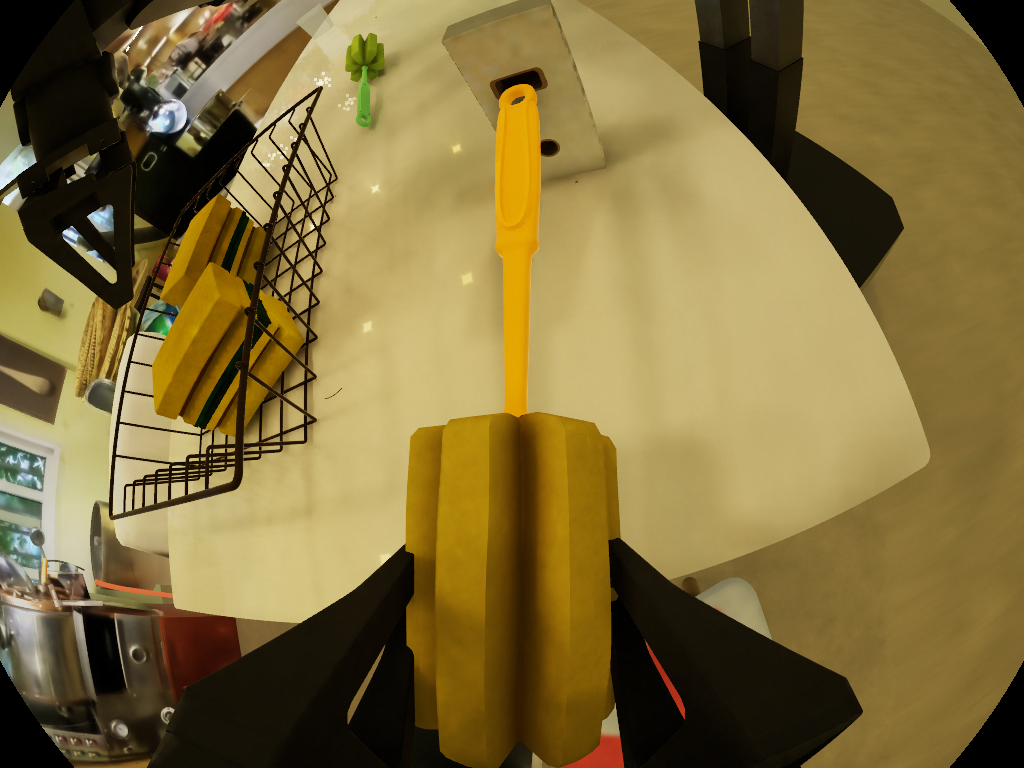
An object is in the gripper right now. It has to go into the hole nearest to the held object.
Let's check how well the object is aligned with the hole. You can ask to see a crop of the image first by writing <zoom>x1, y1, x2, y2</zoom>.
<zoom>440, 40, 600, 200</zoom>
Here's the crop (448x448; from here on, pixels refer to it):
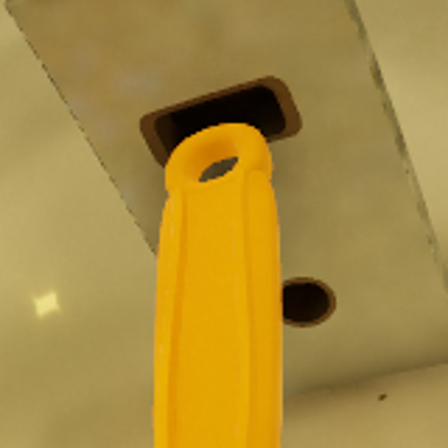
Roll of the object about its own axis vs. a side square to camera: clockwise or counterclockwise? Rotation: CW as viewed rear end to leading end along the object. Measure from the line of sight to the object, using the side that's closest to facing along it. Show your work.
Across its leading end, its midline runs from [192, 145] to [244, 129]
Square to the camera, that would run from [190, 136] to [246, 137]
So it's rolled about 22° counterclockwise
Final answer: counterclockwise
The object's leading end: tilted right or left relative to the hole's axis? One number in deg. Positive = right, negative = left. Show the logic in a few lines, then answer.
Leading end at [218, 136]
50 mm back along its center line: [217, 299]
If it were straight, that would be at [214, 298]
The difference has a component of 2.8 px right
At about 6.96 px/mm, that's 2.8 / 6.96 = 0.4 mm
Its rear end leans asin(0.4 / 50) = 0° that way
Final answer: 0
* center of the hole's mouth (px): [220, 123]
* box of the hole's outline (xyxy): [154, 85, 285, 161]
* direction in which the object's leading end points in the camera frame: [0.01, -0.95, 0.31]
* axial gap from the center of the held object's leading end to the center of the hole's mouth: 8.8 mm
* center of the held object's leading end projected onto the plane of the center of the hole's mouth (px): [218, 114]
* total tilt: 0°
